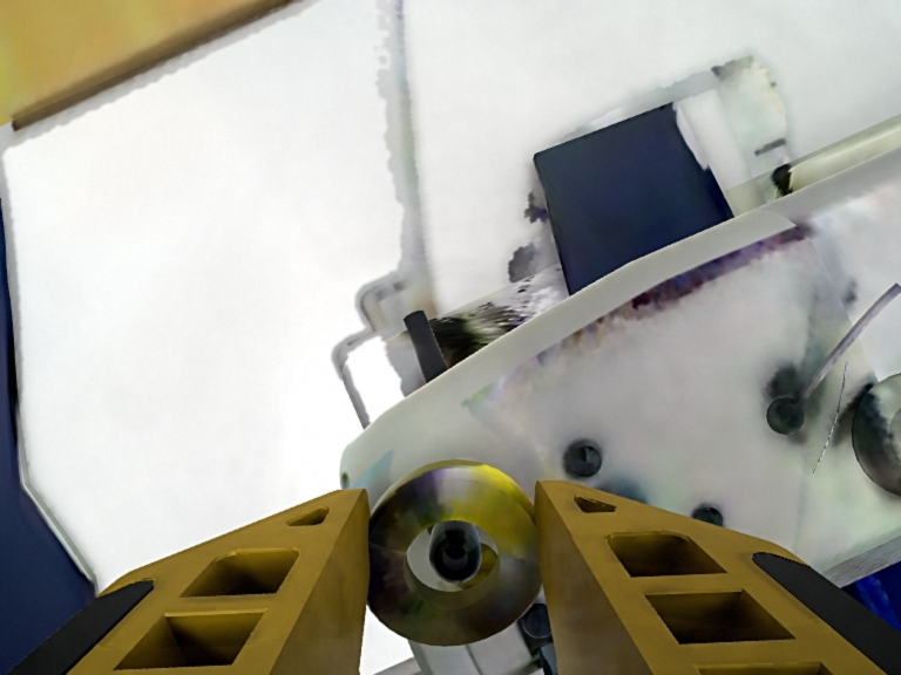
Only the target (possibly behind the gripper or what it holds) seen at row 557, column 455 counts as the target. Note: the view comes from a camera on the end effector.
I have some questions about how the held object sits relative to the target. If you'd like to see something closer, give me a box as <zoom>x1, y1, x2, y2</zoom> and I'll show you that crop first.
<zoom>310, 380, 600, 670</zoom>
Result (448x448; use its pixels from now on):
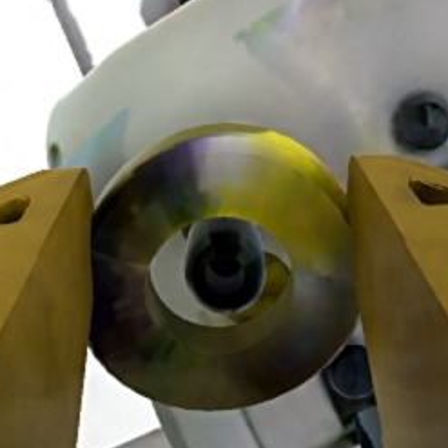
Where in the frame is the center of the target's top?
(226, 274)
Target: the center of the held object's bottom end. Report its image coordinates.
(217, 259)
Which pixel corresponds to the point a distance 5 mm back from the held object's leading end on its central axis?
(217, 283)
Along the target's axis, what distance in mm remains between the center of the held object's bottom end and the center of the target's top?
8.7 mm
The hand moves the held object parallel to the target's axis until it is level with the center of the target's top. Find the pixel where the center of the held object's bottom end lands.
(217, 235)
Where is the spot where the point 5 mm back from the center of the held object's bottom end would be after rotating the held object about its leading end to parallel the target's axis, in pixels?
(216, 275)
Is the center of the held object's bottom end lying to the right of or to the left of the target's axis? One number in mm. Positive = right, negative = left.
-1.2
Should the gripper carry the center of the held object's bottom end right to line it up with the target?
yes
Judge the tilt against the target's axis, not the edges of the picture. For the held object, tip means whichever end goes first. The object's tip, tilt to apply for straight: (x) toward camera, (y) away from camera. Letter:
y
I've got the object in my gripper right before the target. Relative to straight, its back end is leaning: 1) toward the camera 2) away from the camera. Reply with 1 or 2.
2
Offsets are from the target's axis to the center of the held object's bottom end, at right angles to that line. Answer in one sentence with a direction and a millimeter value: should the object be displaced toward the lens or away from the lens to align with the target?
It should be displaced 5.4 mm away from the lens.
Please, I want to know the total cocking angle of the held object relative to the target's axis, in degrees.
11
